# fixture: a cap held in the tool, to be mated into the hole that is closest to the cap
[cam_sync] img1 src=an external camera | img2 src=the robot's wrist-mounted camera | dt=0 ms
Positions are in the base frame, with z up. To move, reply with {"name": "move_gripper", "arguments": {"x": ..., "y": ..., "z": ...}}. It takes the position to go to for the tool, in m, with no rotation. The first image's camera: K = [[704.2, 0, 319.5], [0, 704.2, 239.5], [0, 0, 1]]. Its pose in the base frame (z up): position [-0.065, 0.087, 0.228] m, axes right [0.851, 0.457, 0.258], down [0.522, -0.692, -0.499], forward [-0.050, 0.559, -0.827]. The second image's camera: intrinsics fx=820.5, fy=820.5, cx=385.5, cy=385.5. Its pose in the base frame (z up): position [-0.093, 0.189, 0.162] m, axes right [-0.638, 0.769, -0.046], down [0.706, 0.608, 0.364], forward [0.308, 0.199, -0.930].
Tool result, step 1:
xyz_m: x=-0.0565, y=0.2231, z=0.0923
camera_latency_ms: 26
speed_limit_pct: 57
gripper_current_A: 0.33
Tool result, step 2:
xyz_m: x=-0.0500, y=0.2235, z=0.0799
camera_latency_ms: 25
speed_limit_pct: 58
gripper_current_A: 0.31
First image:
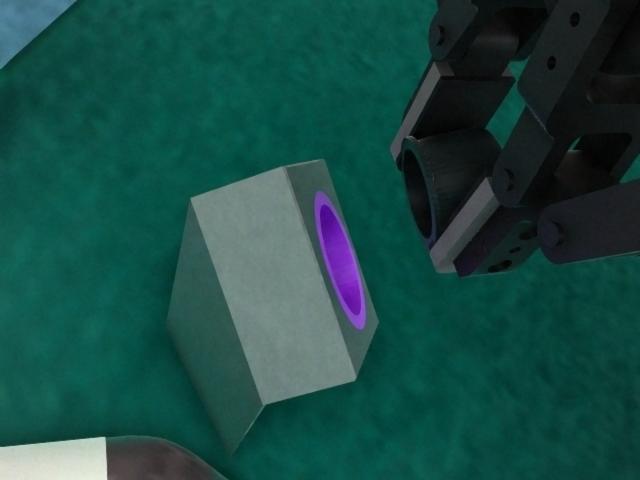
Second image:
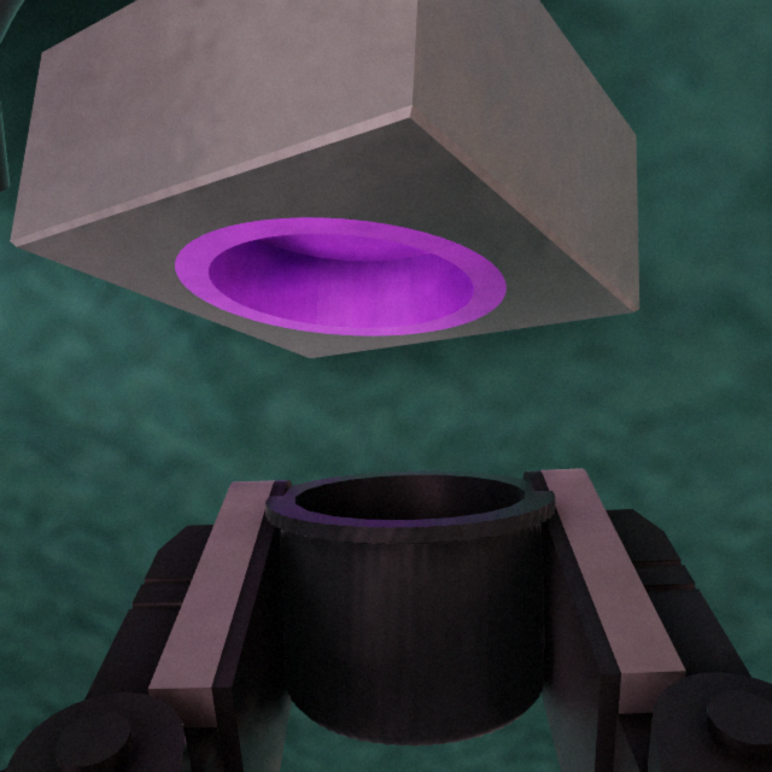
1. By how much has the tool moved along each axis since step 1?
x=0.0065, y=0.0004, z=-0.0124
